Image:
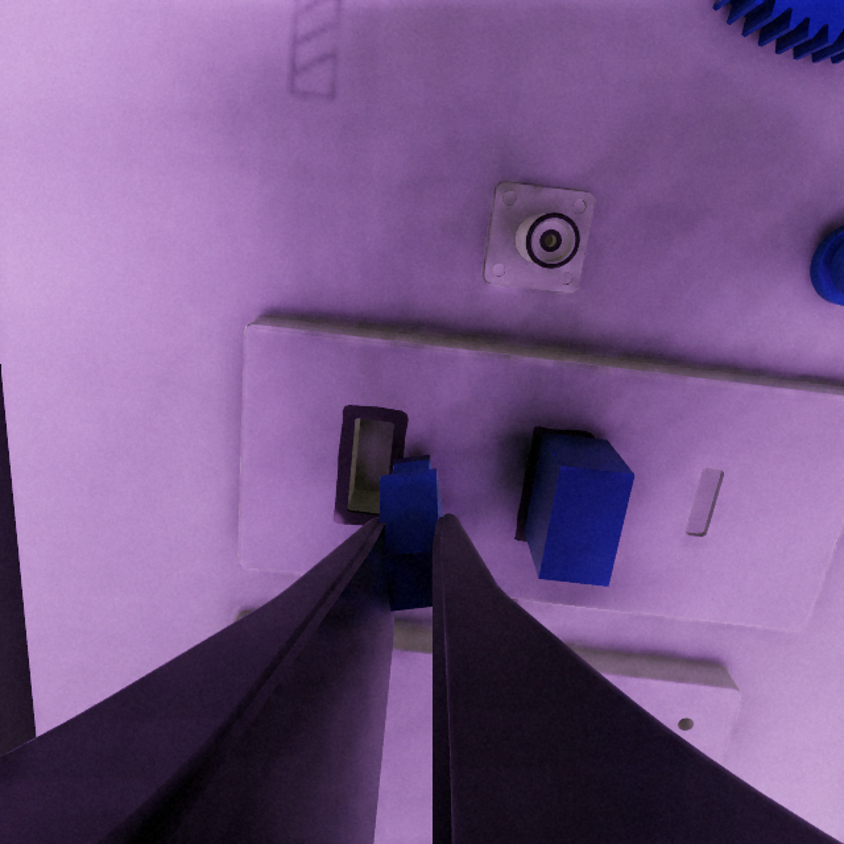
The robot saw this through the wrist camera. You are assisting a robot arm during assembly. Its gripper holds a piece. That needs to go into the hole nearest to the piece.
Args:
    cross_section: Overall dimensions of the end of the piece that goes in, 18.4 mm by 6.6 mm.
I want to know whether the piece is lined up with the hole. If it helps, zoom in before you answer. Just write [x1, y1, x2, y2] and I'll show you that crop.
[280, 360, 540, 620]
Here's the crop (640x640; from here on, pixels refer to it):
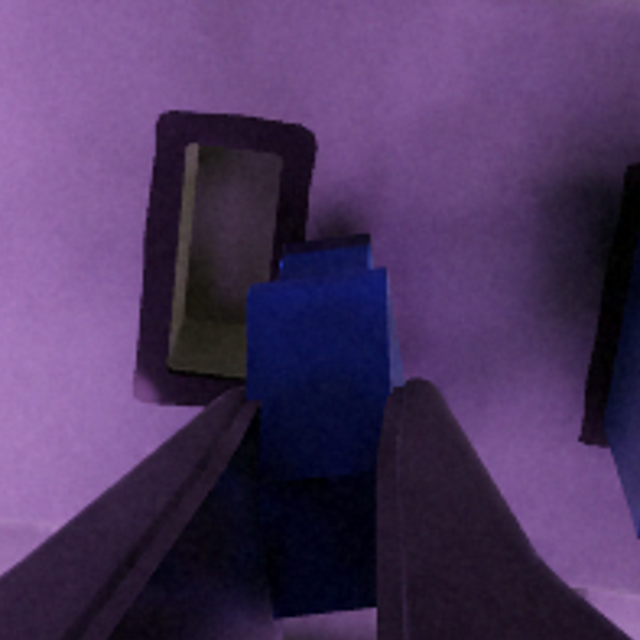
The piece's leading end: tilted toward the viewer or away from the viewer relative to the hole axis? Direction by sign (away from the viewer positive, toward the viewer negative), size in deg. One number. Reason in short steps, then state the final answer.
Leading end at (346, 347)
20 mm back along its center line: (335, 491)
If it were straight, that would be at (337, 480)
The difference has a component of 11.2 px away from the viewer
At about 13.76 px/mm, that's 11.2 / 13.76 = 0.8 mm
Its tail end leans asin(0.8 / 20) = 2° that way, so its leading end points toward the viewer
=> -2
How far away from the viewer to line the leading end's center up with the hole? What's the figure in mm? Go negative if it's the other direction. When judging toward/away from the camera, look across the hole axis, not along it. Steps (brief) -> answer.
Leading end at (346, 347), hole at (222, 266)
Gap along the axis ≈ 2.3 mm
Pushed straight in, it lands at (347, 334)
Its miss has a component of 46.6 px away from the viewer
Scale that way ≈ 11.84 px/mm
Offset = 46.6 / 11.84 = 3.9 mm
=> -3.9
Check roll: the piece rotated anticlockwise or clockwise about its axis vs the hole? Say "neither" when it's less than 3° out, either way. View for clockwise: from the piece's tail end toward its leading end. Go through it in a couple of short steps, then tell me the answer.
Across its leading end, its midline runs from (303, 352) to (388, 342)
Matched to the hole, that would run from (303, 342) to (388, 352)
So it's rolled about 16° anticlockwise
=> anticlockwise
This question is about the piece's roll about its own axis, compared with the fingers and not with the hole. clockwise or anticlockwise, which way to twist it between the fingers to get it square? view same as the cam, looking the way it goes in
clockwise
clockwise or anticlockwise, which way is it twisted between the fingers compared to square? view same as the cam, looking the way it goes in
anticlockwise
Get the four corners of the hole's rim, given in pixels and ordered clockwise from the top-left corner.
(185, 141), (284, 153), (258, 385), (164, 374)
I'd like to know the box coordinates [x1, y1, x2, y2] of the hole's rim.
[164, 141, 284, 385]
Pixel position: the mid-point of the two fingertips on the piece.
(329, 429)
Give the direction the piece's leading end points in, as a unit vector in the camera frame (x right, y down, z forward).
[0.03, -0.34, 0.94]
